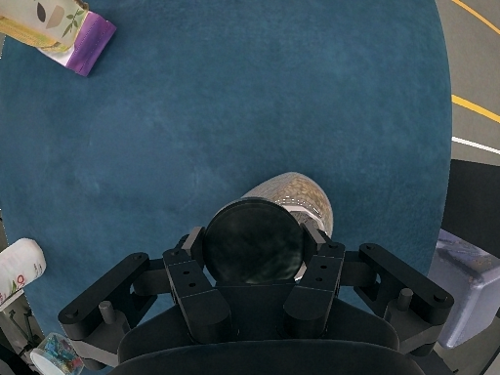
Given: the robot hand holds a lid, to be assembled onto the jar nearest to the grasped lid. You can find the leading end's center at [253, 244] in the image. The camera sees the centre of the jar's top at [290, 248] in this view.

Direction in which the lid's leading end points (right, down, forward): [-0.01, -0.08, 1.00]
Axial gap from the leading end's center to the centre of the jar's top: 5.8 mm
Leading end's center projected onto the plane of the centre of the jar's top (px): [253, 240]
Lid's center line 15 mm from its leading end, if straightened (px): [254, 254]
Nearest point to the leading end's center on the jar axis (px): [292, 251]
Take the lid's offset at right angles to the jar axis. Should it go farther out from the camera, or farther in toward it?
Farther out from the camera, 14.2 mm.
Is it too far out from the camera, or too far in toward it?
Too far in toward the camera, 14.2 mm.
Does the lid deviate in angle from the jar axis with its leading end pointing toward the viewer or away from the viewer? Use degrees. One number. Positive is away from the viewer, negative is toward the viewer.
6.5
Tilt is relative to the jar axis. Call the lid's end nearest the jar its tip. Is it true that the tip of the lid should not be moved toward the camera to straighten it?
No
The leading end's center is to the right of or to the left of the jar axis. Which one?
Left
